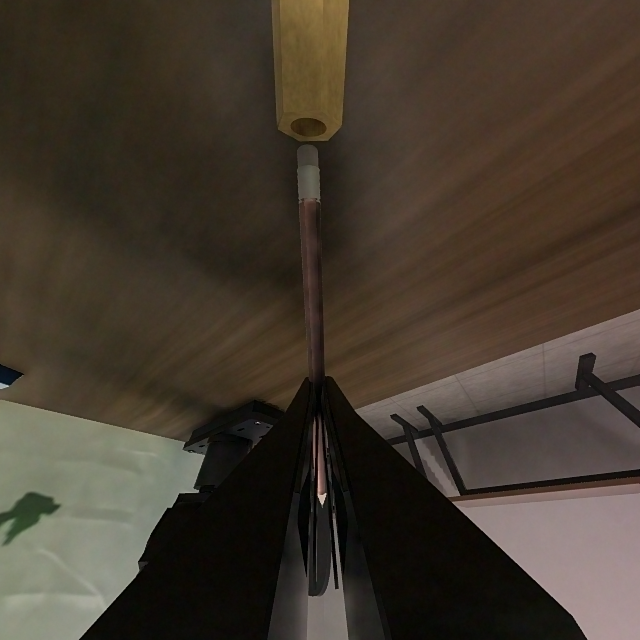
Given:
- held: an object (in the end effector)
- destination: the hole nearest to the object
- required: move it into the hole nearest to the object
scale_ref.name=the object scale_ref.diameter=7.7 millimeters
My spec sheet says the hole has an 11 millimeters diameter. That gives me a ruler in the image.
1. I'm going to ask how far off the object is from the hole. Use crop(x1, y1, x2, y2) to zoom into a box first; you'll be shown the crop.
crop(210, 90, 380, 260)
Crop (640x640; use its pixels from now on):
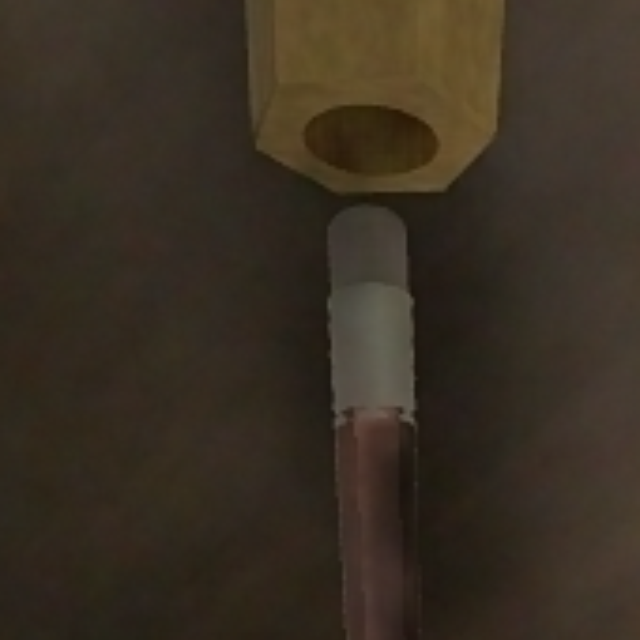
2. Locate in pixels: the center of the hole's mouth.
(371, 143)
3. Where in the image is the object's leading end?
(366, 220)
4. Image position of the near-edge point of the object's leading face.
(366, 198)
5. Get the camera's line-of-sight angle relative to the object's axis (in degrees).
66
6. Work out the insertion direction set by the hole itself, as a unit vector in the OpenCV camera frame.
[0.03, -0.92, -0.40]
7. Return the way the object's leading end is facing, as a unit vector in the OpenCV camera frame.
[-0.03, -0.95, -0.31]
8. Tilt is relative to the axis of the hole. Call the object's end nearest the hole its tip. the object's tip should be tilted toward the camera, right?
yes
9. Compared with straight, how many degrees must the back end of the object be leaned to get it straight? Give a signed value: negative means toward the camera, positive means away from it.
+5°
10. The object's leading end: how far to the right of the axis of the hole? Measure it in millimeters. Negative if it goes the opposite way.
0
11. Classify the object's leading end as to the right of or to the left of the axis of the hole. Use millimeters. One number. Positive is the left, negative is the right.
0
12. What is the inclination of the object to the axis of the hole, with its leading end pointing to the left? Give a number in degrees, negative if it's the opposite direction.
3
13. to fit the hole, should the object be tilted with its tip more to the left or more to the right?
right
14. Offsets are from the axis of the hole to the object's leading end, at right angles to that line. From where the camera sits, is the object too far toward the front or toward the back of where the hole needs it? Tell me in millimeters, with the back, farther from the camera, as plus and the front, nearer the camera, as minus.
+3 mm
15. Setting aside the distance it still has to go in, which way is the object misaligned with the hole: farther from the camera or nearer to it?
Farther
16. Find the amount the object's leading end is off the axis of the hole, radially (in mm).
3
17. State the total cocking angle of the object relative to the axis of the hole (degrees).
6
